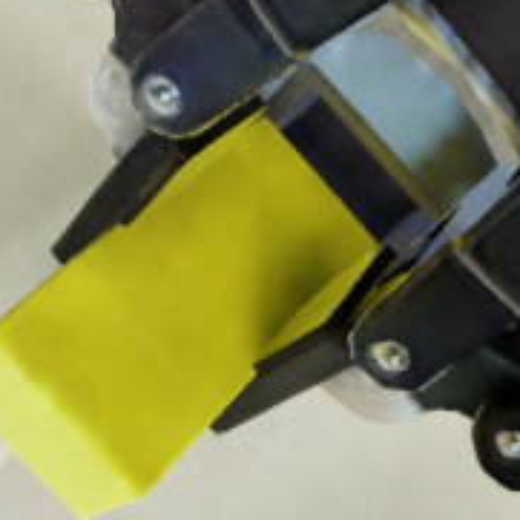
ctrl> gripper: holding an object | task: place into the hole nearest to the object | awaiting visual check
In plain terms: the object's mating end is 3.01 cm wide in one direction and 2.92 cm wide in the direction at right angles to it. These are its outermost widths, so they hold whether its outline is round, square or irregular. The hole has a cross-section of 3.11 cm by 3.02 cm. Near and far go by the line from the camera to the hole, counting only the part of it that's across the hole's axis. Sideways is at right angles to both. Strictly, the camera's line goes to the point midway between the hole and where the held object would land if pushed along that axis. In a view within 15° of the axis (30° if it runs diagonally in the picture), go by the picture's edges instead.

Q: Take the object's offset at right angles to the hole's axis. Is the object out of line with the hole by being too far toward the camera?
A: No
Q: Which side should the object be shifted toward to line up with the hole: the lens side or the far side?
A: the lens side
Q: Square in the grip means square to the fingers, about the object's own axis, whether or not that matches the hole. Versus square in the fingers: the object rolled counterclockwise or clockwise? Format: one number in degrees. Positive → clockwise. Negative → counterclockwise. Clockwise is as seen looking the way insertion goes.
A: -1
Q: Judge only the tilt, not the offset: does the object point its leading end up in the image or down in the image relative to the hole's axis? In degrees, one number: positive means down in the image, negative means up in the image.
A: 0
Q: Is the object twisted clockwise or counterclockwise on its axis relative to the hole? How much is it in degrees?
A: Clockwise, 1 deg
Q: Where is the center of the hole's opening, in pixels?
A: (324, 195)
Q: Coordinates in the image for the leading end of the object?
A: (279, 212)
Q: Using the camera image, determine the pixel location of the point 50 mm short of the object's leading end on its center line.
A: (87, 393)
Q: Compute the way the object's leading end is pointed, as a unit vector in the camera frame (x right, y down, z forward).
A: [0.52, -0.64, 0.57]
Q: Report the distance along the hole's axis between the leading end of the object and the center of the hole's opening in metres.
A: 0.0041 m
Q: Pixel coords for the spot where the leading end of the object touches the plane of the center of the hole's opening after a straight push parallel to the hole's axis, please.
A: (292, 201)
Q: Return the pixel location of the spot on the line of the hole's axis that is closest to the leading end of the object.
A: (312, 207)
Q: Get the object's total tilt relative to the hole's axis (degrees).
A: 0 deg
